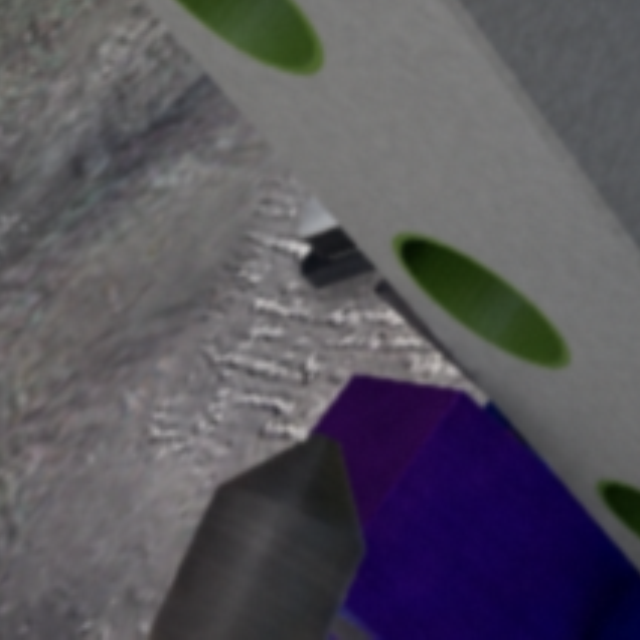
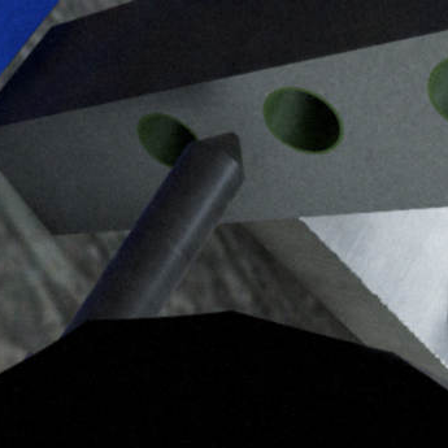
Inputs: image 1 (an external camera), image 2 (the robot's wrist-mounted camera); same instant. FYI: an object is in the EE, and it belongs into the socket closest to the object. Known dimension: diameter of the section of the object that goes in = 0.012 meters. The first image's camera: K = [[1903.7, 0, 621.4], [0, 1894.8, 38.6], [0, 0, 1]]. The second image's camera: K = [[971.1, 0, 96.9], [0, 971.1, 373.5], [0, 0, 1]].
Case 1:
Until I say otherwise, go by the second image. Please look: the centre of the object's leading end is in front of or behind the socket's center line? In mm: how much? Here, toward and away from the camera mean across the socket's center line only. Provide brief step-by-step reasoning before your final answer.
The second image: leading end at x=234, y=135, socket at x=302, y=121
The first image: leading end at x=327, y=438, socket at x=480, y=301
Let g be the gap along the axis, d the offset away from the second image's camera, and s the offset to the right in the second image
s ≈ -9.2 mm
In the second image it looks 7.8 mm out along the axis: 0.75 g + 0.66 d + 0.02 s = 7.8
In the first image it looks -3.3 mm across the axis (right is positive): 1.0 d + 0.07 s = -3.3
Solving: g = 13.0 mm, d = -2.7 mm
=> 2.7 mm in front

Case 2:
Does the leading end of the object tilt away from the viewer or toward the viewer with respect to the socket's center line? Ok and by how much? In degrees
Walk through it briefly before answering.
Leading end at x=234, y=135
30 mm back along its center line: x=145, y=271
If it were straight, that would be at x=154, y=259
The difference has a component of 19.6 px away from the viewer
At about 2.97 px/mm, that's 19.6 / 2.97 = 6.6 mm
Its back end leans asin(6.6 / 30) = 13° that way, so its leading end points toward the viewer
=> 13 degrees toward

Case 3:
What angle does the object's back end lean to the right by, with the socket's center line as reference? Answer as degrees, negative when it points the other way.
-1
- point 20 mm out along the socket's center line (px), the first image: x=316, y=527
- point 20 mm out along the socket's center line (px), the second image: x=256, y=198
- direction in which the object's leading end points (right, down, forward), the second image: [0.54, -0.83, 0.17]
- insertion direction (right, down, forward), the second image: [0.49, -0.78, 0.39]
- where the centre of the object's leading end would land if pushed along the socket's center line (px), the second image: x=265, y=86
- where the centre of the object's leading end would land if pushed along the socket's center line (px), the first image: x=427, y=303
